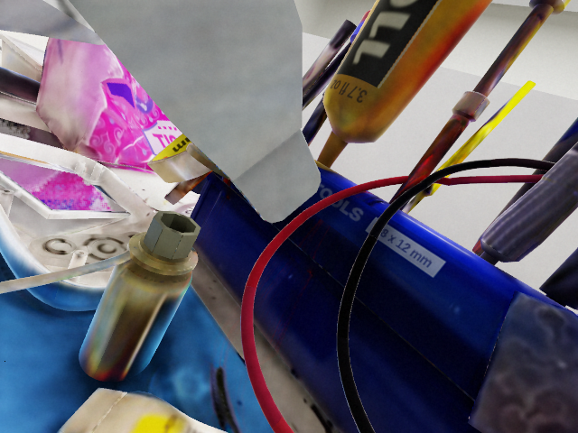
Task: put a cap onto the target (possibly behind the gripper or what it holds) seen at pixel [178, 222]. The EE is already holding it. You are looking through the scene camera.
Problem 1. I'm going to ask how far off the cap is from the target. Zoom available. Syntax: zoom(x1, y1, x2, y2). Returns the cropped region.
zoom(80, 100, 240, 260)
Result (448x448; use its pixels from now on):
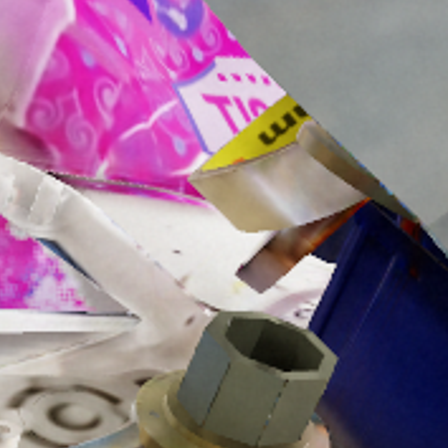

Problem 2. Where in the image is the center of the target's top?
(275,343)

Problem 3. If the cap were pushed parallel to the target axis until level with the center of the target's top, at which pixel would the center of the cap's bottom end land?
(311,352)

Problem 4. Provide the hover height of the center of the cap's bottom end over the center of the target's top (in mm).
20.1 mm

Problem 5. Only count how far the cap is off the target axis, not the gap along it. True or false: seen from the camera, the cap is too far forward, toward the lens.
False

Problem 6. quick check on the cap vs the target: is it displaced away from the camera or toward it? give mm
away from the camera, 1.2 mm

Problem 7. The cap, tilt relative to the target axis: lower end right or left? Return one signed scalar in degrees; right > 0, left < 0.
-4

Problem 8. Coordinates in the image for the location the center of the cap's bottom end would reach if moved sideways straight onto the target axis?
(354,174)

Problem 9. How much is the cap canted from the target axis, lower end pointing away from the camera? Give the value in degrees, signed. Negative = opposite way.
-2

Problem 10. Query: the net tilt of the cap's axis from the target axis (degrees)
5 degrees
